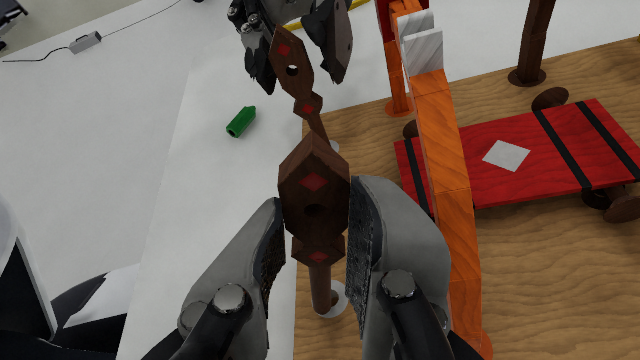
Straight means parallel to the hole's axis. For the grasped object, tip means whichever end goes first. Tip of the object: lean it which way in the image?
Right
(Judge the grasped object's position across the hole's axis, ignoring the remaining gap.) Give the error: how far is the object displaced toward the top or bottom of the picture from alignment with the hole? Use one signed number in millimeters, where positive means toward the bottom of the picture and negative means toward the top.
+7 mm
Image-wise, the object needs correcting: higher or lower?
Higher
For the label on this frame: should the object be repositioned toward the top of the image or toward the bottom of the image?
Top
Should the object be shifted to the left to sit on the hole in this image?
No
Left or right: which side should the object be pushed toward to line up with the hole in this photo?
right
